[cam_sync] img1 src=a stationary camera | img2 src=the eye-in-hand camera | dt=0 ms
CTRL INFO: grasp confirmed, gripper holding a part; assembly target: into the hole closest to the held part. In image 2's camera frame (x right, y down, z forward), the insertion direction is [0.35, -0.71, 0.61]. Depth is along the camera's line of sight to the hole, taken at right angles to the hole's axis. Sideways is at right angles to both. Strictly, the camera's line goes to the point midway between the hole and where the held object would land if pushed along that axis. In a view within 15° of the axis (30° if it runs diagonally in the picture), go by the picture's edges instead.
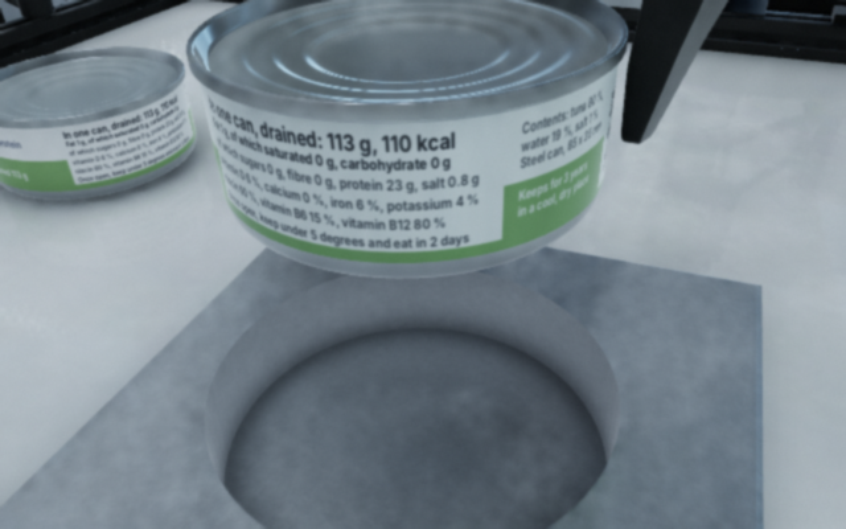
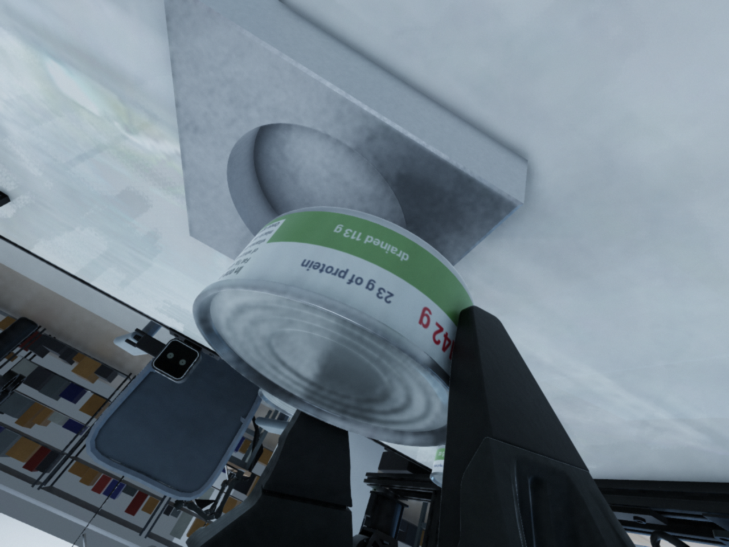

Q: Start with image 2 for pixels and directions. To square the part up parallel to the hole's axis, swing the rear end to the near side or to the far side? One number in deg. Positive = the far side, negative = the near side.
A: 0
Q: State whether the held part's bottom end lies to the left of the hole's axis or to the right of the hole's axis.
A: Right
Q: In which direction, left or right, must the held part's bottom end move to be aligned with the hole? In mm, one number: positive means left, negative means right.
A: +31.8
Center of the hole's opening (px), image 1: (412, 381)
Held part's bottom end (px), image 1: (413, 179)
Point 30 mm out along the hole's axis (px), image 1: (406, 264)
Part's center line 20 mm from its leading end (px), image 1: (410, 95)
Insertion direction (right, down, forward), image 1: [0.03, 0.82, 0.57]
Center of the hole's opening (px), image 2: (313, 220)
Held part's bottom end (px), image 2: (361, 295)
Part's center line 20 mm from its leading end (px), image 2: (339, 341)
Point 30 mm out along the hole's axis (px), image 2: (278, 268)
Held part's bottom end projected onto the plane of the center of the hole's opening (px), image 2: (386, 242)
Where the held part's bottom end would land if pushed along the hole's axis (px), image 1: (417, 285)
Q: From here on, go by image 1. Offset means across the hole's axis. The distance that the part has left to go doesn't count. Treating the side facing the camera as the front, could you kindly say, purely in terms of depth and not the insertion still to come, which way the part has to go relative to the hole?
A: Toward the front
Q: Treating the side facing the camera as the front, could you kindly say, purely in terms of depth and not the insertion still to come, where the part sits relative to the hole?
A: Behind it
